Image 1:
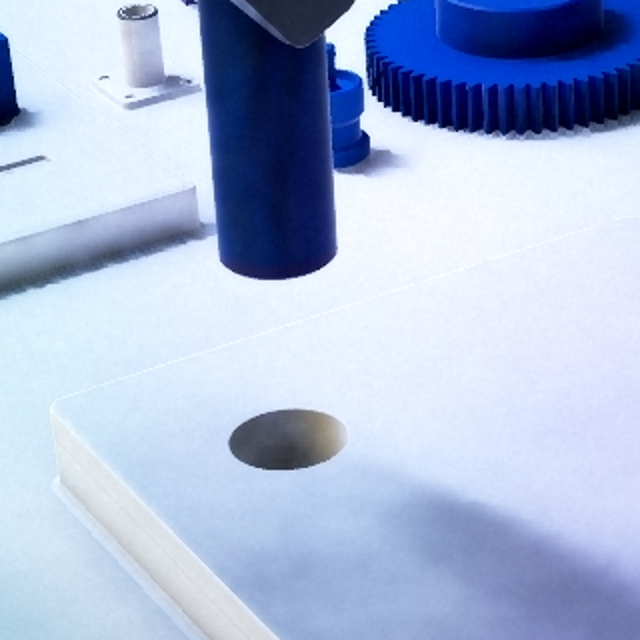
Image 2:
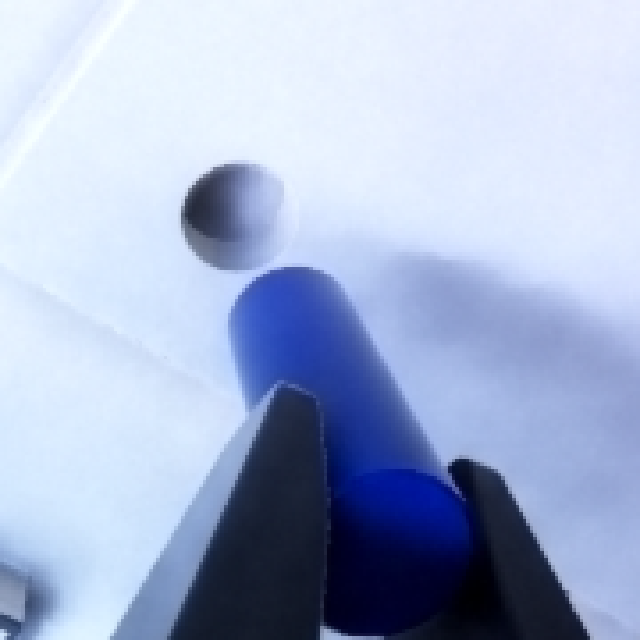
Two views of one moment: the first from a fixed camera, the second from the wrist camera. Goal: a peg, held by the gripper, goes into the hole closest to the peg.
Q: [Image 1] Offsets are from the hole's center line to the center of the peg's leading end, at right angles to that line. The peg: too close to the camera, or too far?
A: Too close

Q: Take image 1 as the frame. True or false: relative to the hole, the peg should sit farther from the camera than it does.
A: True

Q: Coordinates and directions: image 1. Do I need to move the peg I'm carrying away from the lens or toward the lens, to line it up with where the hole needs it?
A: I need to move it away from the lens.

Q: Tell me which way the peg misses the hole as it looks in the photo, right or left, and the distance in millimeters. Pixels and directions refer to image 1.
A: Right, 0.8 millimeters

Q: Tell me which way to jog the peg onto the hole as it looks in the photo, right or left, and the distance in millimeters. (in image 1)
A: Left, 0.8 millimeters

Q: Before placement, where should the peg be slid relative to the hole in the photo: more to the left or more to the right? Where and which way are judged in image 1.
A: It should be slid more to the left.
